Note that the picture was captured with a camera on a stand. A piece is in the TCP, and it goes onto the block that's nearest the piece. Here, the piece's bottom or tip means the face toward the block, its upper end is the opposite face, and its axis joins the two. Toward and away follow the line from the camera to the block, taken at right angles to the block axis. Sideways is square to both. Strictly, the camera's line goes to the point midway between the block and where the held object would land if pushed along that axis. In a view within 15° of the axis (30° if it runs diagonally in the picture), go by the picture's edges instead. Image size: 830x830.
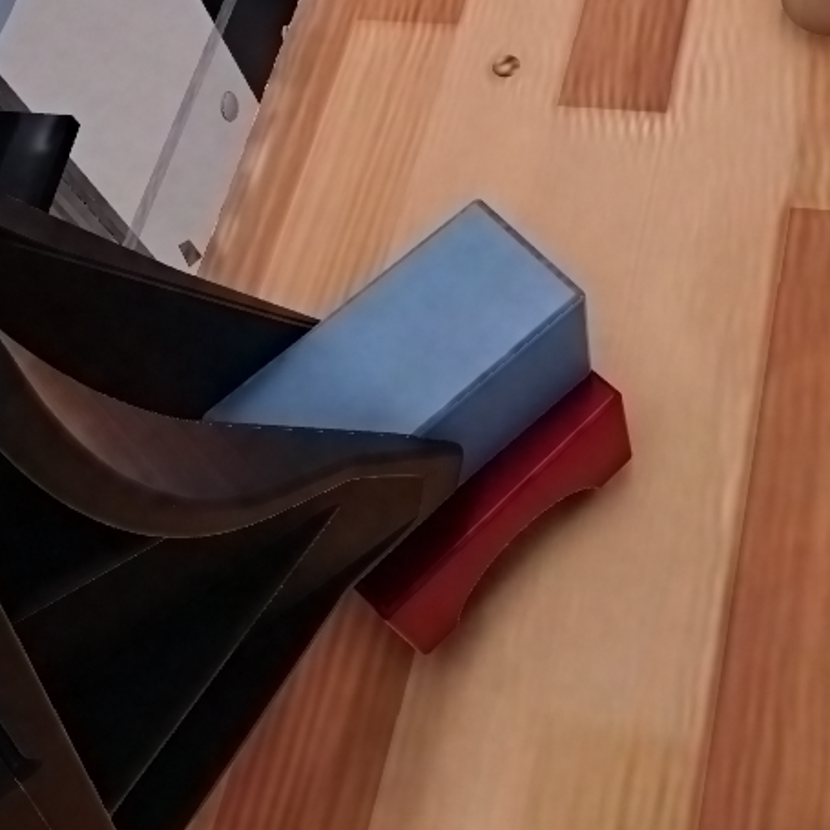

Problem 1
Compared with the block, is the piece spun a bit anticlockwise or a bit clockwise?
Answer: clockwise
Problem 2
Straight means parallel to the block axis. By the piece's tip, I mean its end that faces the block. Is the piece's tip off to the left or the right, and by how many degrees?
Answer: The left, 3°
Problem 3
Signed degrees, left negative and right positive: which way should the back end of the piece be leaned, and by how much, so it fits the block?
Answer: -3°
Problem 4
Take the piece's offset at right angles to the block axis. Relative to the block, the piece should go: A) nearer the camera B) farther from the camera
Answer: A
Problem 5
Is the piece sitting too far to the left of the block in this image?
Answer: Yes
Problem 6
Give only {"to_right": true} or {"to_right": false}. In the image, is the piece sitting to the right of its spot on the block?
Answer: {"to_right": false}
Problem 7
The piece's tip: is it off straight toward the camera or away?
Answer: Away, by 3°.
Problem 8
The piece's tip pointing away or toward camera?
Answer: away
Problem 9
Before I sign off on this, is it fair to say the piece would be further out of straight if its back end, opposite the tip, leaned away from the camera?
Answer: No
